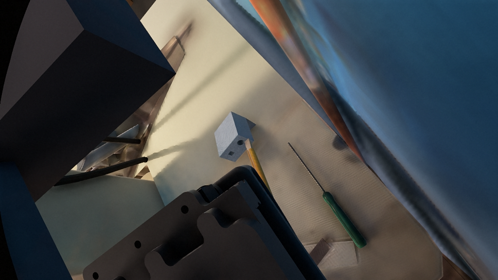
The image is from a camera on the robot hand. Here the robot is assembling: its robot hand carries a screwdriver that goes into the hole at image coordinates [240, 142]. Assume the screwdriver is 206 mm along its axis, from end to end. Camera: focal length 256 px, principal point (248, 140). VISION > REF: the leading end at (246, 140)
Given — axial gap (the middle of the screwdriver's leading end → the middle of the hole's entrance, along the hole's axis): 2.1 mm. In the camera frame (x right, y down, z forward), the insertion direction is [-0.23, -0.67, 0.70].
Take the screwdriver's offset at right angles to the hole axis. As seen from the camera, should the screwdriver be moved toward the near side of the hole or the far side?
far
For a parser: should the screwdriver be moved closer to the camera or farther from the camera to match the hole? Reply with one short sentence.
It should be moved farther from the camera.
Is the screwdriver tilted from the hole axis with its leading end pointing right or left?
Left
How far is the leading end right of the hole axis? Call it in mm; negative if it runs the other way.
6.6
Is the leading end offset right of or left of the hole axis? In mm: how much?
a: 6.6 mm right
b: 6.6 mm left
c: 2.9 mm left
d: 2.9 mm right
a
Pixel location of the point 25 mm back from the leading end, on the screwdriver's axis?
(254, 157)
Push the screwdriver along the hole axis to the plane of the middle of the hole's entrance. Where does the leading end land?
(246, 138)
